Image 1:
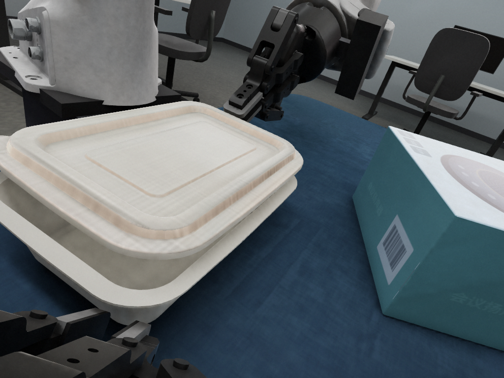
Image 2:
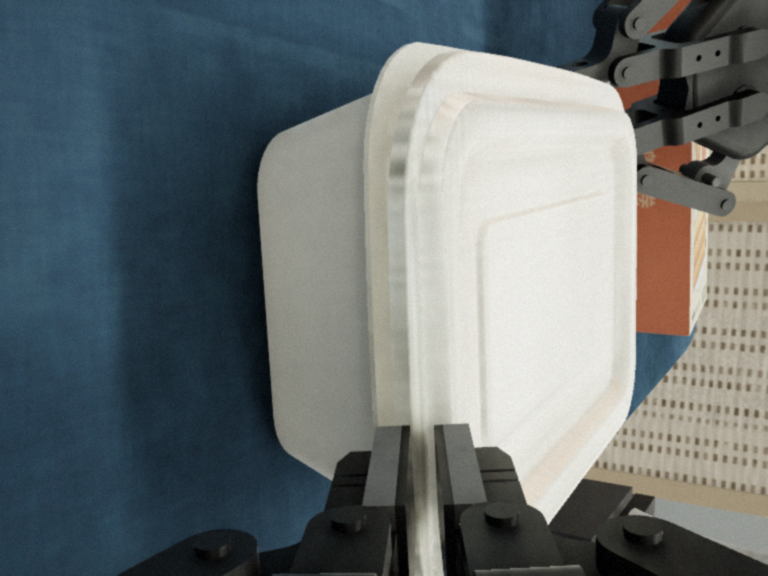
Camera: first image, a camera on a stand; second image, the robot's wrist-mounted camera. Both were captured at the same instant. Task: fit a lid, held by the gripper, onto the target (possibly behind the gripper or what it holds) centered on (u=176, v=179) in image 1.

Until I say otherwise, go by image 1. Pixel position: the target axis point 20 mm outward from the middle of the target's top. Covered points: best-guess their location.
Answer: (180, 153)

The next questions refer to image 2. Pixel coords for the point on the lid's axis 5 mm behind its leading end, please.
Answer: (562, 297)

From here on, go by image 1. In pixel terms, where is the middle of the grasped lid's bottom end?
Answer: (185, 155)

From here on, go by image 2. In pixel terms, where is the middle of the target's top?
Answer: (518, 271)

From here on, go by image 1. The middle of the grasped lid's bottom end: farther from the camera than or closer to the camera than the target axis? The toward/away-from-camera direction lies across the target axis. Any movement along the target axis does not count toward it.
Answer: farther

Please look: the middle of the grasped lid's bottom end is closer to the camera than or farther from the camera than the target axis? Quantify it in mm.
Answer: farther, 12.8 mm

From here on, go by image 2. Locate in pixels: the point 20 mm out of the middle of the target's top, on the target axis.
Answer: (581, 274)

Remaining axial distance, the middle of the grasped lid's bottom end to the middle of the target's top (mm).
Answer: 12.7 mm

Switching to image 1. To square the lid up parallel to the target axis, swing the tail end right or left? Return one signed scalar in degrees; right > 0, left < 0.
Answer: -1

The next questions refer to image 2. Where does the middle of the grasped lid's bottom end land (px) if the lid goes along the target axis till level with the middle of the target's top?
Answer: (504, 294)

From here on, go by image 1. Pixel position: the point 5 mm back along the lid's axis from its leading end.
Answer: (186, 148)

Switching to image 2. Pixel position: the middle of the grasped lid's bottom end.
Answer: (545, 296)

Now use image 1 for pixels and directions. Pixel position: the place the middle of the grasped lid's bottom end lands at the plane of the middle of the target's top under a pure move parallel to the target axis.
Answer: (182, 170)

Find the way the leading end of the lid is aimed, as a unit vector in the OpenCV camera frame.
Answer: [-0.27, 0.83, 0.50]

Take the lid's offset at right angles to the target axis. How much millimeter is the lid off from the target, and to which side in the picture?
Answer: 3.0 mm to the right

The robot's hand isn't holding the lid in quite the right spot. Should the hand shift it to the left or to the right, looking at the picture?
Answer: It should shift it to the left.
